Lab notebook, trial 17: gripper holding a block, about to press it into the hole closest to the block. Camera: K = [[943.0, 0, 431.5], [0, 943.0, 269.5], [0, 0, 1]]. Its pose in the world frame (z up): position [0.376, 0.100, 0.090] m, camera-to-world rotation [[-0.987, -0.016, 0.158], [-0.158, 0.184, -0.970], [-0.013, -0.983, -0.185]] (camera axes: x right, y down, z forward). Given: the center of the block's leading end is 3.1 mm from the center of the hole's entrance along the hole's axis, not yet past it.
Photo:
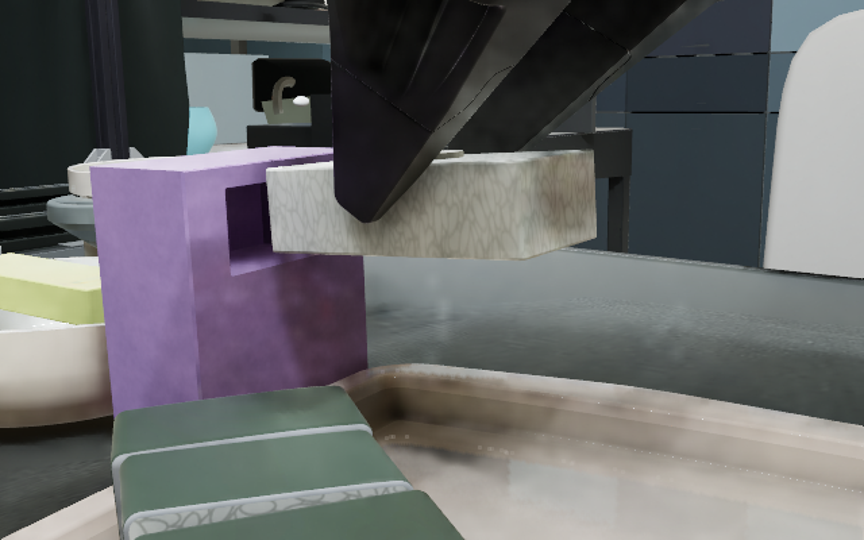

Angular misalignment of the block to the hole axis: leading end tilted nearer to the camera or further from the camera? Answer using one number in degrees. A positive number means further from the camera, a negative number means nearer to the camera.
0.8
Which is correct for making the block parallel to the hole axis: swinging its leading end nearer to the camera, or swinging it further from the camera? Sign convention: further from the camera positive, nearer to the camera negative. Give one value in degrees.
-0.8
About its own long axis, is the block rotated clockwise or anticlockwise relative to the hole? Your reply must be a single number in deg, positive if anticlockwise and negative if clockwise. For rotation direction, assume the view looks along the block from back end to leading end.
-1.1
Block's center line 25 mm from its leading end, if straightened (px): (394, 208)
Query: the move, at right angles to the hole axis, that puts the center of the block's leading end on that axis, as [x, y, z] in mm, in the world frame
[3.9, 8.4, -3.9]
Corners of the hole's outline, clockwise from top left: (224, 188), (328, 172), (332, 250), (230, 276)
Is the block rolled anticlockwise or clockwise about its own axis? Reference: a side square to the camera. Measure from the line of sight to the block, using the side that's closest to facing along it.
Anticlockwise
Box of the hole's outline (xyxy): [224, 172, 332, 276]
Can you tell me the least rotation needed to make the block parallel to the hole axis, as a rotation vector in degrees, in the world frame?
[-1, -3, 0]
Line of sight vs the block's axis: 48.4°
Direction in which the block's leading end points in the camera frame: [-0.82, -0.04, 0.57]
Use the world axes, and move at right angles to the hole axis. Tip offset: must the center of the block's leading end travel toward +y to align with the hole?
Yes
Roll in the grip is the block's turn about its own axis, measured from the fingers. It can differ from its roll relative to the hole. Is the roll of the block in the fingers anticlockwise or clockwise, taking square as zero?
Clockwise
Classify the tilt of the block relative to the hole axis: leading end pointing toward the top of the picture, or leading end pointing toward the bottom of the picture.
Down
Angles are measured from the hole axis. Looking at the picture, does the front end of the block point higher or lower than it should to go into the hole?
lower
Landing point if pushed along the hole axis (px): (306, 202)
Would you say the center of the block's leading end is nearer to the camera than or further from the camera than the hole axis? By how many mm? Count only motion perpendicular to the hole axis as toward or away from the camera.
8.5 mm further
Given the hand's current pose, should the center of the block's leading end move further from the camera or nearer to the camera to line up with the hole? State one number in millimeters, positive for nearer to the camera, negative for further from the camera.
8.5
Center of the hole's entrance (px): (282, 221)
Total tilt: 3.4°
